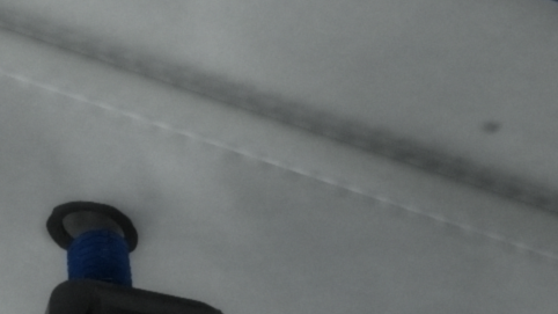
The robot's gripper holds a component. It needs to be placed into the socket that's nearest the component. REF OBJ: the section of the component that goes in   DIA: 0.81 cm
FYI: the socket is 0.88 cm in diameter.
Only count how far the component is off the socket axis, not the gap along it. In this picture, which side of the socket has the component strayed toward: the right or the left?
It has strayed toward the right.
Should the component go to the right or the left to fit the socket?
It should go to the left.
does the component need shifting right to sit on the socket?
no
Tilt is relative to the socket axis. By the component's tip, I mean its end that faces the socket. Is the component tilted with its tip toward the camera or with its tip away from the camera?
It's tilted 13° with its tip away from the camera.
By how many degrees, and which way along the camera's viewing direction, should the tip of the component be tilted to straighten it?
13° toward the camera
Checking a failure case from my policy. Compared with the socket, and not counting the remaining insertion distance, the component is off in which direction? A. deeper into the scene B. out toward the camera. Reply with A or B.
B
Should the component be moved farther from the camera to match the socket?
Yes
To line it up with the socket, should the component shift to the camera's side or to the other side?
the other side
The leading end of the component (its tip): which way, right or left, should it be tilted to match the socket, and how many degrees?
Right, 14°
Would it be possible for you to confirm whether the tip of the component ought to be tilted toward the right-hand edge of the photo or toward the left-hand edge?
It ought to be tilted toward the right-hand edge.
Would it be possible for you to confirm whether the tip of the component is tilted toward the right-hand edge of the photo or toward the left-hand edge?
It is tilted toward the left-hand edge.
